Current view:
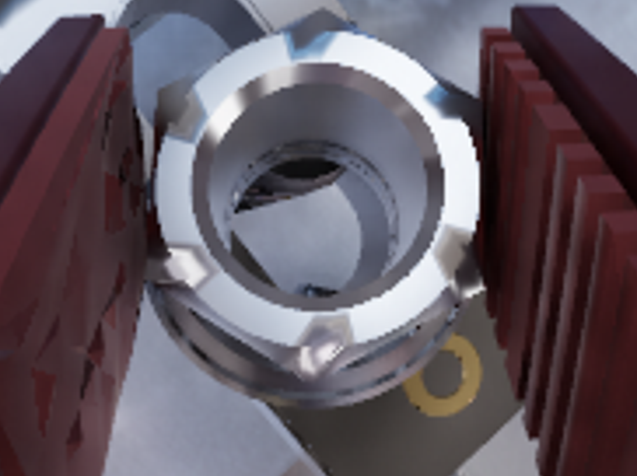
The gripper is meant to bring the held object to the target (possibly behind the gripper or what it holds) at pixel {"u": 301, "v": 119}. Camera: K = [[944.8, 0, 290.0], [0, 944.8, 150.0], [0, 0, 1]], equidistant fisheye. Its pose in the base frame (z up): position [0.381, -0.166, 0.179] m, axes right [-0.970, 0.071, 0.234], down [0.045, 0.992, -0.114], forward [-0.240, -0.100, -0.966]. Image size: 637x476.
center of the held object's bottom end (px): (310, 236)
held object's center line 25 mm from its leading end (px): (318, 183)
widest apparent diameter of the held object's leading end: 337 px
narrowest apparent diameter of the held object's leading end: 331 px
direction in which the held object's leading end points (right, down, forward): [0.00, 0.23, 0.97]
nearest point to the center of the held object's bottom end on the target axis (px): (316, 110)
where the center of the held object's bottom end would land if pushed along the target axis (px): (295, 238)
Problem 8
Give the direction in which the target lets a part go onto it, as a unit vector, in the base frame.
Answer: [0.00, 0.00, -1.00]
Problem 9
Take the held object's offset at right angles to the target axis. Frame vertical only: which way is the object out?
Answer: Toward the bottom
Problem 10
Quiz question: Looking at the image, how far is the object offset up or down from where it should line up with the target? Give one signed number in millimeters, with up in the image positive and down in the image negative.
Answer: -12.0 mm
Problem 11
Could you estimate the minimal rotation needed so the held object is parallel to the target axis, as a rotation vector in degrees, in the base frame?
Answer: [-8, -13, 0]
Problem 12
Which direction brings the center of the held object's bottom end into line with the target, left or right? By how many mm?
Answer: right, 0.6 mm
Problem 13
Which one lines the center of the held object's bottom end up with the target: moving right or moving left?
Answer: right
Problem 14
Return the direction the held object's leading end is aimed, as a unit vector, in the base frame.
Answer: [-0.22, 0.13, -0.97]
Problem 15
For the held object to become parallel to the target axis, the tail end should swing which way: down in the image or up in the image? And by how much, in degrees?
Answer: down, 7°
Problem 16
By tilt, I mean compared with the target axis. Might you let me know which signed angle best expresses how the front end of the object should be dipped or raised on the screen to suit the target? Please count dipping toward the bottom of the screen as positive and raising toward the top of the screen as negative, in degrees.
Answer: -7°
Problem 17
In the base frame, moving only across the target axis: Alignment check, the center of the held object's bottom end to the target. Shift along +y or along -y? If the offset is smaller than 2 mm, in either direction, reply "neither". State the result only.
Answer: -y
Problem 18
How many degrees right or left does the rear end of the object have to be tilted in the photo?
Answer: 13° right.
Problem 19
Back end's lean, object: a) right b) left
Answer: b
